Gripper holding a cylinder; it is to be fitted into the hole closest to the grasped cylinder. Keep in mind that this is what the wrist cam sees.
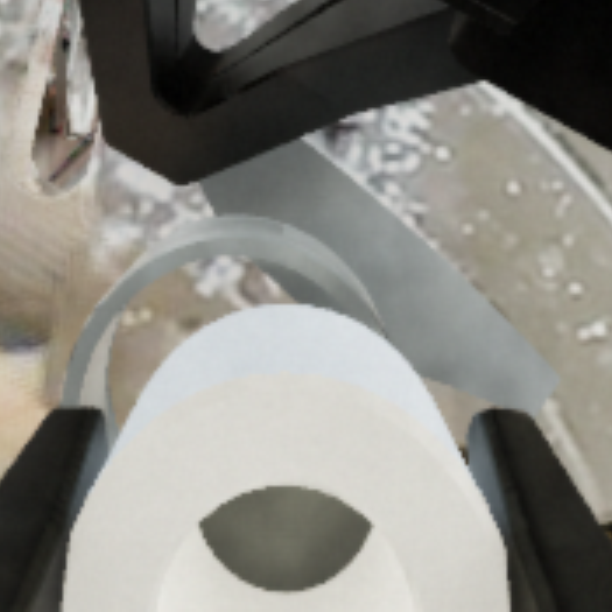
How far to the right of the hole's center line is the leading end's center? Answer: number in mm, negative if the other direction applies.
6.2
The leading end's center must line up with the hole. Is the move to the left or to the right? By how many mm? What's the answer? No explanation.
Left, 6.2 mm
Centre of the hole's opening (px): (231, 420)
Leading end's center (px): (285, 481)
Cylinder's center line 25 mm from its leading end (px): (285, 592)
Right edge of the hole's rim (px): (386, 431)
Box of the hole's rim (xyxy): [77, 255, 385, 595]
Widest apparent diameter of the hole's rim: 340 px
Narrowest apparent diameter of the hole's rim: 307 px
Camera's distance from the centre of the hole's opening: 13.1 cm
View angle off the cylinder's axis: 17°
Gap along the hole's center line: 9.4 mm
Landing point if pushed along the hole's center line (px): (285, 450)
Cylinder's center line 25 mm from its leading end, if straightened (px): (287, 597)
